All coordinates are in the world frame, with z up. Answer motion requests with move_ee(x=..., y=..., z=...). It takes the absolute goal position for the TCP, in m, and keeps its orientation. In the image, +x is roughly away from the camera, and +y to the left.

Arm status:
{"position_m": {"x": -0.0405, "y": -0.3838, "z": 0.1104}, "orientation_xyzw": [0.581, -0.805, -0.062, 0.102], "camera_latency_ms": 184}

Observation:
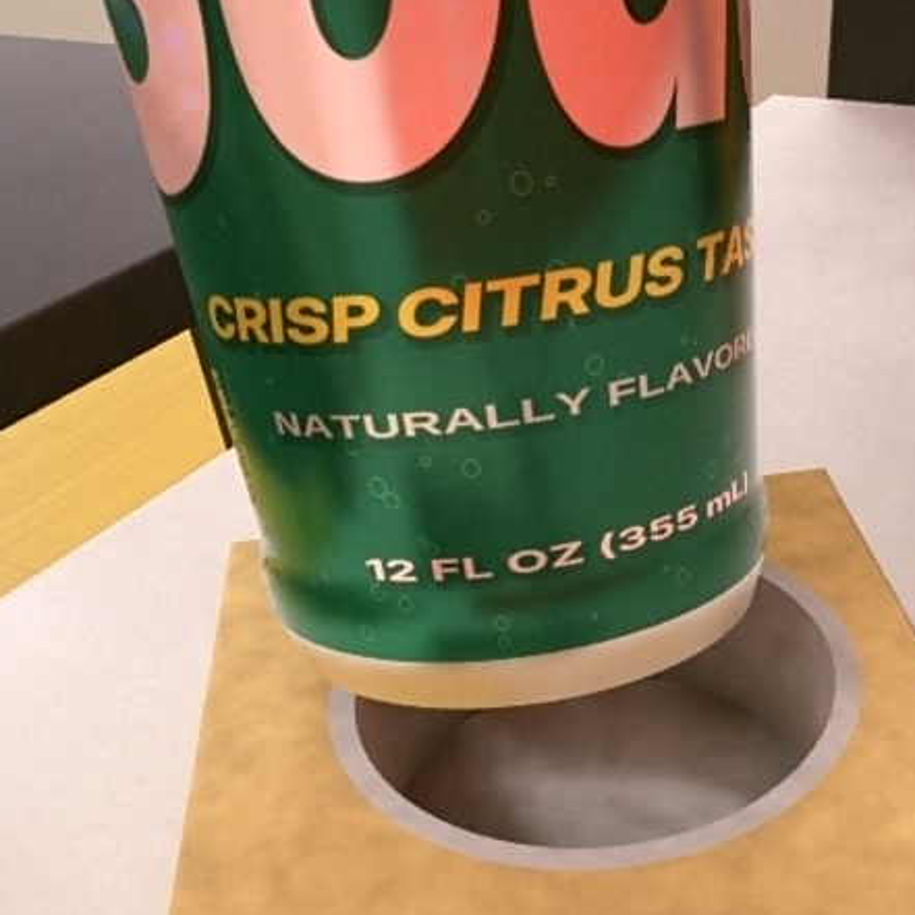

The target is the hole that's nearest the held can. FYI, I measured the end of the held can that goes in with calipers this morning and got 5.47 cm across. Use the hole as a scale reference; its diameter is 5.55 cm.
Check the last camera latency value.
184 ms
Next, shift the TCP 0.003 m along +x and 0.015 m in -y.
move_ee(x=-0.0375, y=-0.3988, z=0.1104)
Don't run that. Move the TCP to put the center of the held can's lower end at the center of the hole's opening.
move_ee(x=-0.0443, y=-0.3902, z=0.1020)
